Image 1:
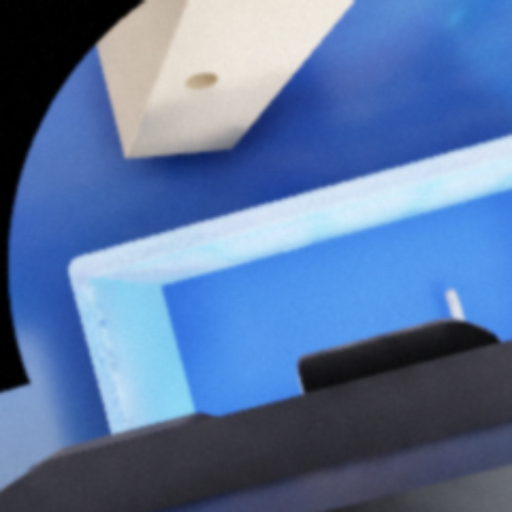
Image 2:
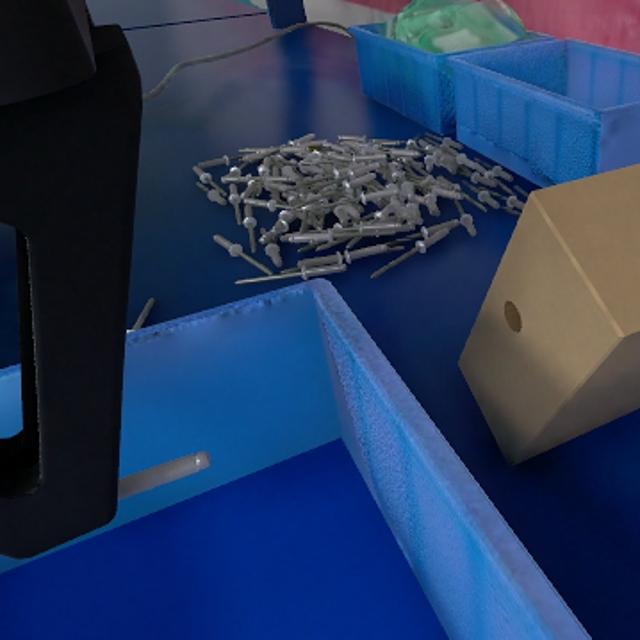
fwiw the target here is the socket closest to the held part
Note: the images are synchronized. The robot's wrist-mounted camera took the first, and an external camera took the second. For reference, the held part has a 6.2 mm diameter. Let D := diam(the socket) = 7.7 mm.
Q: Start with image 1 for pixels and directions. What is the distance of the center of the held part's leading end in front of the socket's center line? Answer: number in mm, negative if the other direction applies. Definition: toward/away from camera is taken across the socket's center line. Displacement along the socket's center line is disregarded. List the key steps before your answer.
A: Image 1: leading end at [302, 364], socket at [201, 81]
Image 2: leading end at [211, 457], socket at [512, 316]
Let g be the gap along the axis, d the offset away from image 1's camera, and s the offset to the right in image 1
s ≈ 6.3 mm
In image 1 it looks 61.9 mm out along the axis: 0.91 g + 0.41 d - 0.01 s = 61.9
In image 2 it looks 6.0 mm across the axis (down is positive): 0.71 d + 0.7 s = 6.0
Solving: g = 67.1 mm, d = 2.2 mm
Final answer: -2.2
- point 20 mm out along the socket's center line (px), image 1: [223, 167]
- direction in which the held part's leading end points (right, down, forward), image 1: [-0.24, -0.97, 0.03]
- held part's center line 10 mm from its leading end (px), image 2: [150, 478]
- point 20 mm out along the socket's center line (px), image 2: [432, 344]
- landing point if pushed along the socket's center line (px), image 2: [527, 340]
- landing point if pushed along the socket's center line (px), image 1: [229, 79]
